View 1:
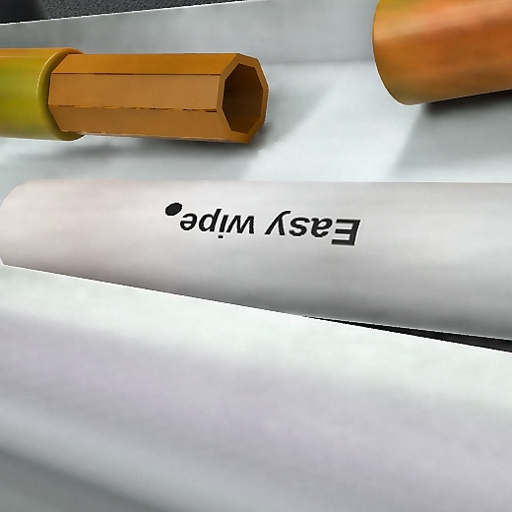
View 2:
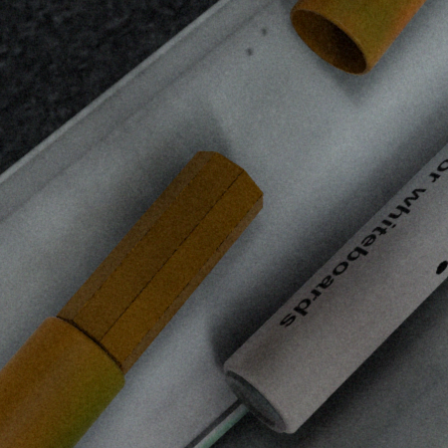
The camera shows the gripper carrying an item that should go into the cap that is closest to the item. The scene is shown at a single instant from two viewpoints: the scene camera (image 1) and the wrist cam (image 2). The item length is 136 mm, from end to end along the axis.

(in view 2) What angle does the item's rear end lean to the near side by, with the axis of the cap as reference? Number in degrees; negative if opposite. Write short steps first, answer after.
If it were straight, the item would be seen about 77° from end-on
It's seen about 68° from end-on
Its rear end leans 77 - 68 = 9° to the near side, so its leading end points to the far side
=> 9

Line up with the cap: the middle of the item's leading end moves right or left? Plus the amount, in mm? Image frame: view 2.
2.1 mm left

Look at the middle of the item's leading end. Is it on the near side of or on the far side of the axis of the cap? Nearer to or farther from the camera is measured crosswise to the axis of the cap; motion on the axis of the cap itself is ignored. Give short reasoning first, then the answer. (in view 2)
View 2: leading end at x=230, y=179, cap at x=328, y=42
View 1: leading end at x=243, y=98, cap at x=402, y=45
Let g be the gap along the axis, d the offset away from view 2's camera, and s the offset to the right in view 2
s ≈ 2.1 mm
In view 2 it looks 26.4 mm out along the axis: 0.93 g + 0.36 d = 26.4
In view 1 it looks 3.4 mm across the axis (down is positive): 1.0 d + 0.05 s = 3.4
Solving: g = 27.1 mm, d = 3.3 mm
=> far side
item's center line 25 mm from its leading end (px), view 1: x=121, y=96
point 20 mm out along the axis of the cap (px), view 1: x=284, y=68
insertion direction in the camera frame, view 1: [0.73, 0.02, -0.68]
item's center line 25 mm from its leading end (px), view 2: x=133, y=294
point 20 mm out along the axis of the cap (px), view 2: x=251, y=134
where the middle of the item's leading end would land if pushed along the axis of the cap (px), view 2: x=333, y=55
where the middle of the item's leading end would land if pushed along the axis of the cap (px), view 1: x=398, y=72

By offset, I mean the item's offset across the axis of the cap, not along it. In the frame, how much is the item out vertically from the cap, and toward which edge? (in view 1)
3.4 mm, toward the bottom edge

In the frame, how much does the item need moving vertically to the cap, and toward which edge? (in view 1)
3.4 mm, toward the top edge
